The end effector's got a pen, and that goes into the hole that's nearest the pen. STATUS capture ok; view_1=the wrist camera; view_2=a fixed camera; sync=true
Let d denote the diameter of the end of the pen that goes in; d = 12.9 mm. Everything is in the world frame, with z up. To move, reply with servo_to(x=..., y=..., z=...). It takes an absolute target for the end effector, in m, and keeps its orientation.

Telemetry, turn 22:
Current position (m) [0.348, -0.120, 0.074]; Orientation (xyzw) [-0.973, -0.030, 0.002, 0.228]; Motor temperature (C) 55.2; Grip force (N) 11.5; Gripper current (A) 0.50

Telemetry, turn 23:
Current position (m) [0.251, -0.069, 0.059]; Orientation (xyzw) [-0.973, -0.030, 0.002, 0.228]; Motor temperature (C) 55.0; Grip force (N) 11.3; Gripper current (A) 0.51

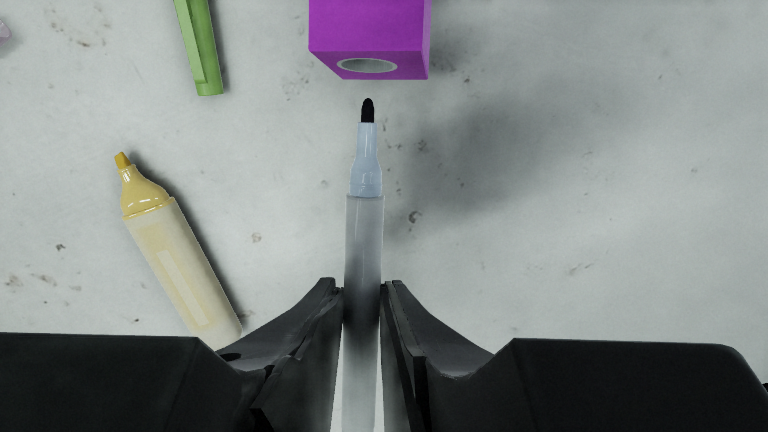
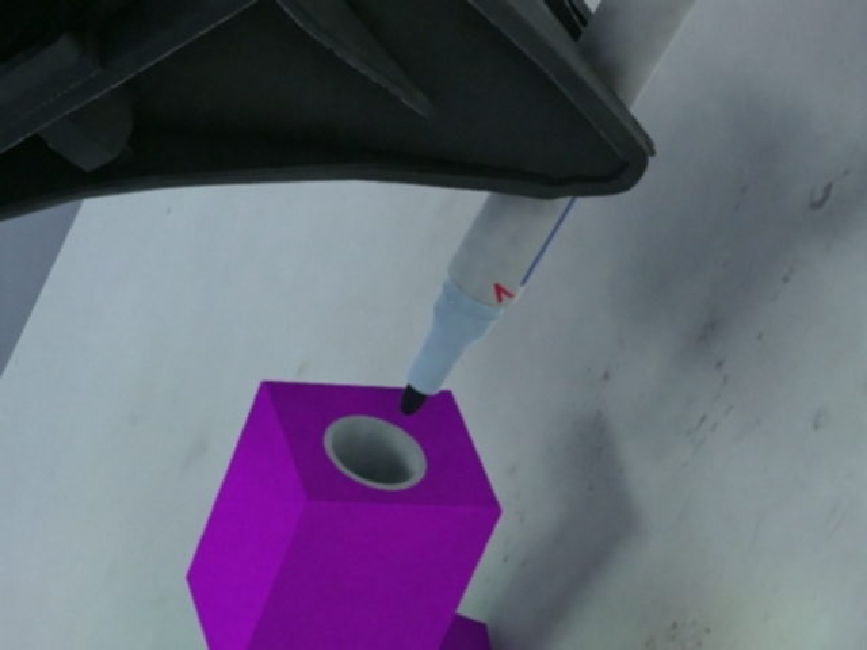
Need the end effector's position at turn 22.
[0.348, -0.120, 0.074]
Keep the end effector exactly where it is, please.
servo_to(x=0.251, y=-0.069, z=0.059)
